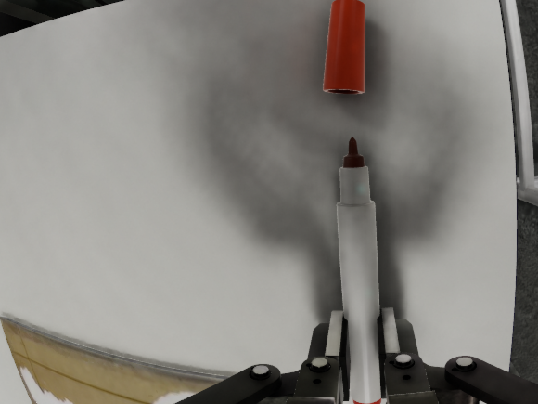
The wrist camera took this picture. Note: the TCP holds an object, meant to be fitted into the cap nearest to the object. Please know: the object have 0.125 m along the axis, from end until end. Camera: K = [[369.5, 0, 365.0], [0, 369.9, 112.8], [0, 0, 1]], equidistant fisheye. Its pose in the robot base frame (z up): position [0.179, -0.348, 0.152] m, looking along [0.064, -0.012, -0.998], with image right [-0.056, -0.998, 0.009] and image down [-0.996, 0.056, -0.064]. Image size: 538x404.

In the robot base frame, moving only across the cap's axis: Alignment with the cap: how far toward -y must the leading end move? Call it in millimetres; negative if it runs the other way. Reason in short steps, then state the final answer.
Move to the right ≈ -4.2 mm, along [-0.10, -0.99, -0.04]
Move away from the viewer ≈ 0.5 mm, along [0.01, 0.04, -1.00]
y: -4.2 × -0.99 + 0.5 × 0.04 = 4.2 mm
Final answer: -4.2
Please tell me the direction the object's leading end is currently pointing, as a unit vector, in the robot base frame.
[1.00, -0.01, 0.00]
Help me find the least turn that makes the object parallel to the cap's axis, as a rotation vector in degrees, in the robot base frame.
[0, 0, -5]
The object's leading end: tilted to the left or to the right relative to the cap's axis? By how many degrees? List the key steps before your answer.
Leading end at (352, 135)
50 mm back along its center line: (358, 260)
If it were straight, that would be at (347, 260)
The difference has a component of 11.3 px to the right
At about 2.5 px/mm, that's 11.3 / 2.5 = 4.5 mm
Its back end leans asin(4.5 / 50) = 5° that way, so its leading end points to the left
Final answer: 5° left
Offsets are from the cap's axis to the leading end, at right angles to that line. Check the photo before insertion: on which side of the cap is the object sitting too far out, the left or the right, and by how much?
The right, 4.2 mm
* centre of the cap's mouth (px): (343, 91)
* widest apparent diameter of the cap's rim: 30 px
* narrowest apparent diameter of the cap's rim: 4 px
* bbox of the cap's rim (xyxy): [328, 89, 358, 93]
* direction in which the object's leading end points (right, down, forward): [-0.05, -1.00, 0.06]
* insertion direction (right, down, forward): [0.04, -1.00, 0.06]
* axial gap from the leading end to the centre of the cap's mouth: 17.0 mm
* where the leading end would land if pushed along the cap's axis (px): (354, 92)
